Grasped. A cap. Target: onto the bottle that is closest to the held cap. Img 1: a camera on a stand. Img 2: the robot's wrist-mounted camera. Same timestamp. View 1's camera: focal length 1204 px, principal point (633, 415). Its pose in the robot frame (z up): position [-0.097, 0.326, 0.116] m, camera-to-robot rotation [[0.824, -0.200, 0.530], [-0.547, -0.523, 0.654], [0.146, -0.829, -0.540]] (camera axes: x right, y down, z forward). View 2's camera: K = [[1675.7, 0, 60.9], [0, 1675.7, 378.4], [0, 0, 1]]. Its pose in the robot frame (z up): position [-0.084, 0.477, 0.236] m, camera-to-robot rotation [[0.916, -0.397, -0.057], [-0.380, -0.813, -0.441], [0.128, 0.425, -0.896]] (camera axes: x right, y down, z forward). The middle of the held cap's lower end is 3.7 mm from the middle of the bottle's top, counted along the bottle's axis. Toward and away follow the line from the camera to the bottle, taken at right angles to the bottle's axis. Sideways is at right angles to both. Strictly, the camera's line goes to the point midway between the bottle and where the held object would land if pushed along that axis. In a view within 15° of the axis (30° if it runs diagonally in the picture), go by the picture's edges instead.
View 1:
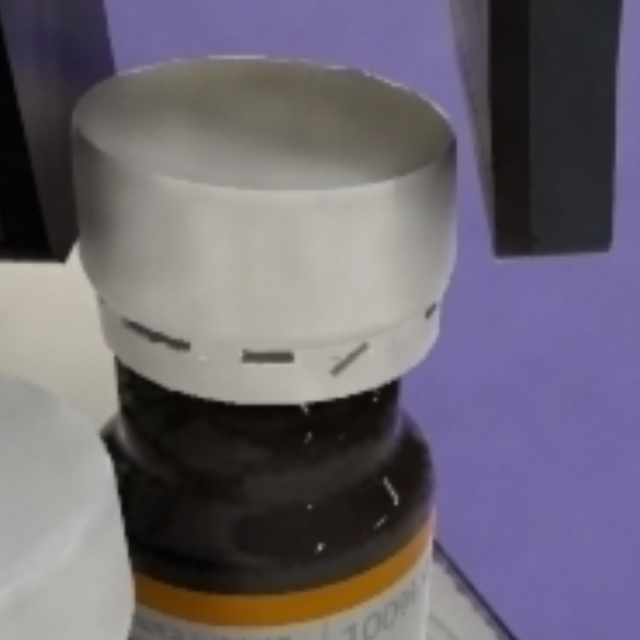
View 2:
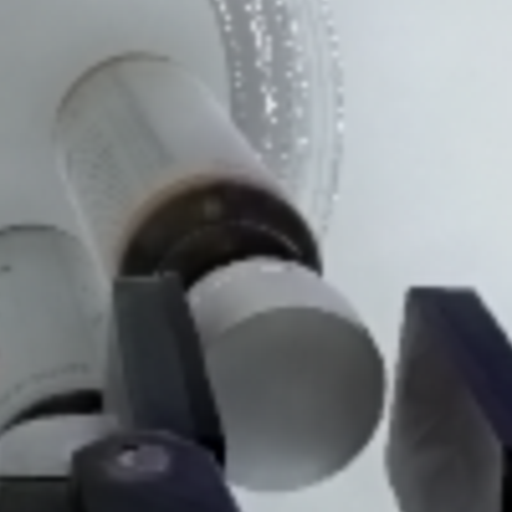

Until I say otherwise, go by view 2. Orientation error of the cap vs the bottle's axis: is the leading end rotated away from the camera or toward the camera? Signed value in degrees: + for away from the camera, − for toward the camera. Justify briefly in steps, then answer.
Leading end at (255, 347)
10 mm back along its center line: (277, 387)
If it were straight, that would be at (277, 387)
The difference has a component of 0.1 px toward the camera
At about 8.56 px/mm, that's 0.1 / 8.56 = 0.0 mm
Its tail end leans asin(0.0 / 10) = 0° that way
Answer: 0

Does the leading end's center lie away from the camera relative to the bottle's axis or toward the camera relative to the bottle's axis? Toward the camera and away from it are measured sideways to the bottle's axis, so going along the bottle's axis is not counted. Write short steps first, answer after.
View 2: leading end at (255, 347), bottle at (238, 317)
View 1: leading end at (276, 316), bottle at (262, 350)
Let g be the gap along the axis, d the offset away from view 2's camera, and s the offset to the right in view 2
s ≈ -0.1 mm
In view 2 it looks 3.6 mm out along the axis: 0.45 g + 0.89 d = 3.6
In view 1 it looks 2.1 mm out along the axis: 0.86 g - 0.47 d + 0.22 s = 2.1
Solving: g = 3.7 mm, d = 2.2 mm
Answer: Away

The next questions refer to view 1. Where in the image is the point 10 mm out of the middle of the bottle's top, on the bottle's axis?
(259, 212)

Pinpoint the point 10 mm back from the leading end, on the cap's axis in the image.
(272, 169)

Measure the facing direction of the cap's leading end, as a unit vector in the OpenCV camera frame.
[-0.14, 0.83, 0.54]

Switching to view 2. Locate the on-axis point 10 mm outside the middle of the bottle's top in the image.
(260, 355)

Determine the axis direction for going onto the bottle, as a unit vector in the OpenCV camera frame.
[-0.13, -0.43, 0.90]

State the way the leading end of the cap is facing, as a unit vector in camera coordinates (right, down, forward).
[-0.12, -0.43, 0.90]

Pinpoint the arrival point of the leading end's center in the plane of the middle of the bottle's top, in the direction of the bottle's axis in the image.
(247, 333)

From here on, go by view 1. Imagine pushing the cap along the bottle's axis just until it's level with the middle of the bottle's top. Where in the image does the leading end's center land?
(276, 366)

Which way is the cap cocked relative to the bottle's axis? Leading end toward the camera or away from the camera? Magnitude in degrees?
0°

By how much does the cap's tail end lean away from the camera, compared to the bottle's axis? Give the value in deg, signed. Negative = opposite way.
0
